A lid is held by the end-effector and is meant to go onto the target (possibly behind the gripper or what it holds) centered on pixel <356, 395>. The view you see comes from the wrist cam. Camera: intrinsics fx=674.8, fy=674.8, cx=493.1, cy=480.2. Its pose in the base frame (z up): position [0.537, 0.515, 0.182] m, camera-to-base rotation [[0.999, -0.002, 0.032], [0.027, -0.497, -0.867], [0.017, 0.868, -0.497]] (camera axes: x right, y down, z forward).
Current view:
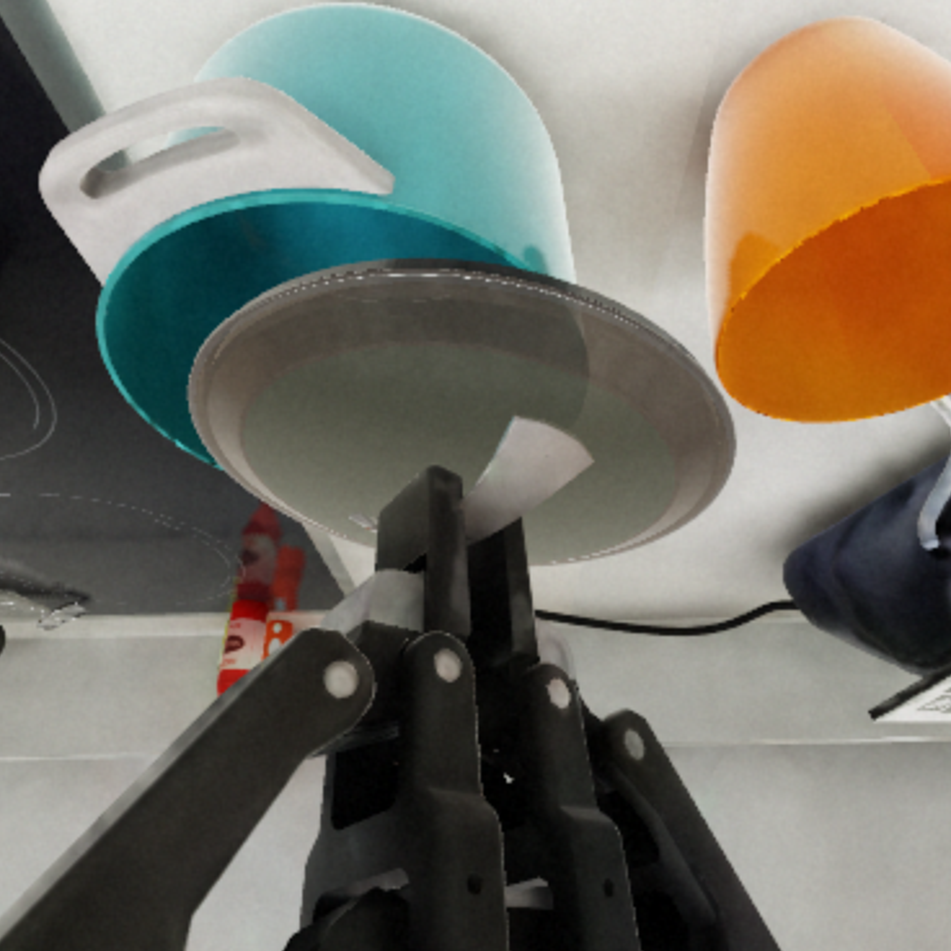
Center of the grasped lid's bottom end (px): (463, 450)
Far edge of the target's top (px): (362, 503)
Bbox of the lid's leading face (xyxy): [203, 258, 723, 550]
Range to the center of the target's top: 17.0 cm
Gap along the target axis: 20.7 mm
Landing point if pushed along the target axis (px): (464, 375)
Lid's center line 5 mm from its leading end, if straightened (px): (463, 469)
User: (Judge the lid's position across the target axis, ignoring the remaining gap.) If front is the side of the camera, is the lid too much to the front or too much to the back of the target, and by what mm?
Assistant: Too much to the front, 10.7 mm.
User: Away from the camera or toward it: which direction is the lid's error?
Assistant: Toward the camera.
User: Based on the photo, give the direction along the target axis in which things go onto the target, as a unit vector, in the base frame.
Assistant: [0.00, 0.00, -1.00]
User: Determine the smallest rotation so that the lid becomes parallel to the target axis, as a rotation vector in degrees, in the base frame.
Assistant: [-1, 6, 0]
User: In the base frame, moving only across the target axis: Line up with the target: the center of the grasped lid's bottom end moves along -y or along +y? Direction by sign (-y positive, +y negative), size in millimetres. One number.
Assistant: 7.7
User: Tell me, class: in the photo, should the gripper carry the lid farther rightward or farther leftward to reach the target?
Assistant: It should carry it farther leftward.
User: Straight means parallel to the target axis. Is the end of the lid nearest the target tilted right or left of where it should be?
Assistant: right
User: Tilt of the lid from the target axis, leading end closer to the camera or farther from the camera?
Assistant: Closer
